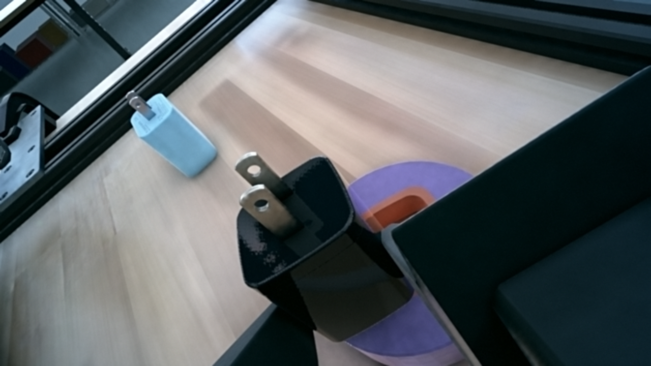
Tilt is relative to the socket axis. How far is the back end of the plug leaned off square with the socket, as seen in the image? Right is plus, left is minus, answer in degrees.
-4°

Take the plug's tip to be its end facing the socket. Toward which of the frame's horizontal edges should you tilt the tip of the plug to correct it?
Toward the top edge

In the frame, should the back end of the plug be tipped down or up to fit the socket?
down

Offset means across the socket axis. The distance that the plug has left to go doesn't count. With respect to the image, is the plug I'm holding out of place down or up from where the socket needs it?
down

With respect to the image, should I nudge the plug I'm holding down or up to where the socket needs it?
up

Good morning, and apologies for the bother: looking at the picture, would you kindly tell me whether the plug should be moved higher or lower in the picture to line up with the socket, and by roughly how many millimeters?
Higher, by 19.9 mm

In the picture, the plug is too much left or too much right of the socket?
Too much left

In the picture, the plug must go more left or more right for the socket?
More right
